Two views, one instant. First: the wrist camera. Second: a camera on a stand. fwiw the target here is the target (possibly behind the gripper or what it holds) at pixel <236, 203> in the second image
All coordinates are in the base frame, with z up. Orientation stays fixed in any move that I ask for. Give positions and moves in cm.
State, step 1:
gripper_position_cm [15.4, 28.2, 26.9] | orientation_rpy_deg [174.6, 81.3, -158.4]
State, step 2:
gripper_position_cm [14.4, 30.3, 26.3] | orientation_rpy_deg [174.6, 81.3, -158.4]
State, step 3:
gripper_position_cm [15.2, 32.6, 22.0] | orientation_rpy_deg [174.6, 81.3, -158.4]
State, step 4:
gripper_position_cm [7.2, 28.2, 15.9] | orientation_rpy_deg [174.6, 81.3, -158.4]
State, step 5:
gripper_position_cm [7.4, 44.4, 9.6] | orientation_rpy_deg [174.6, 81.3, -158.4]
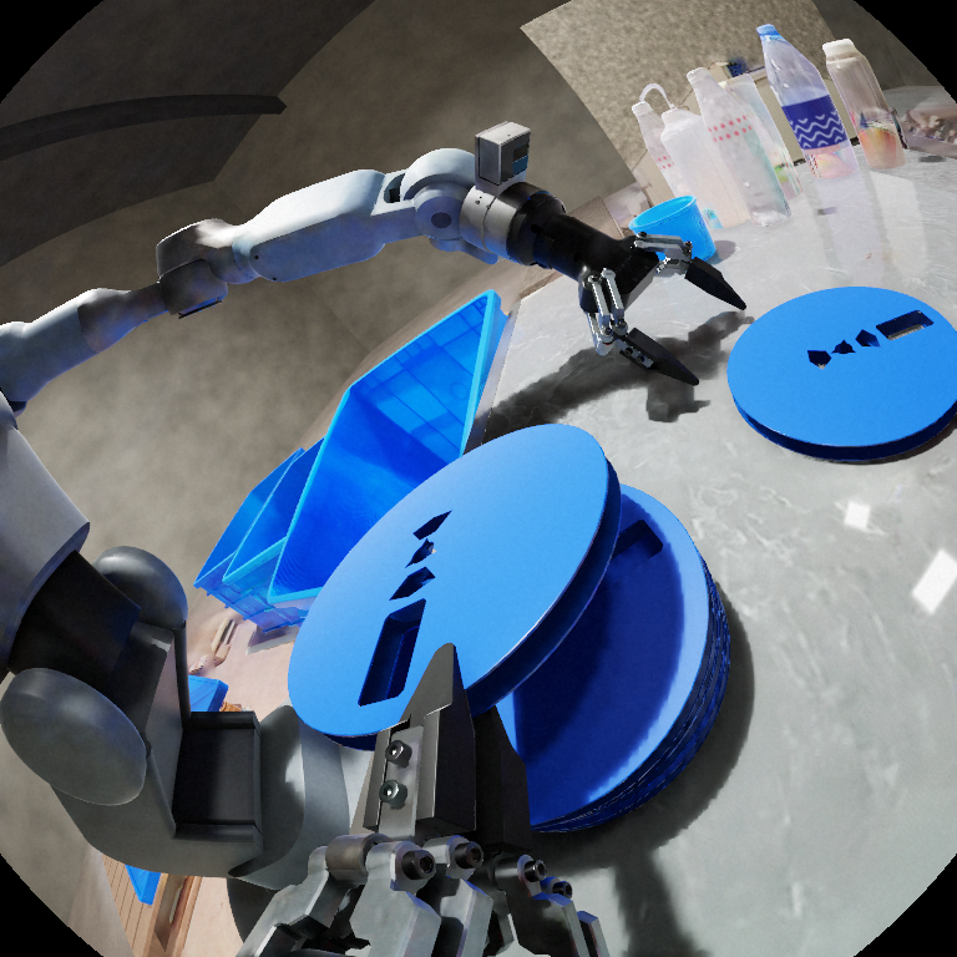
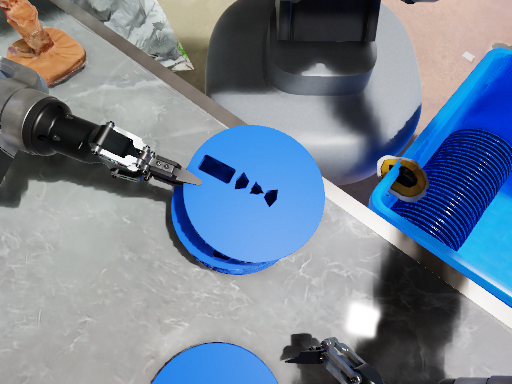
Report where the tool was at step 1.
[15.4, 28.2, 26.9]
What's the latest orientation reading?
[174.6, 81.3, -158.4]
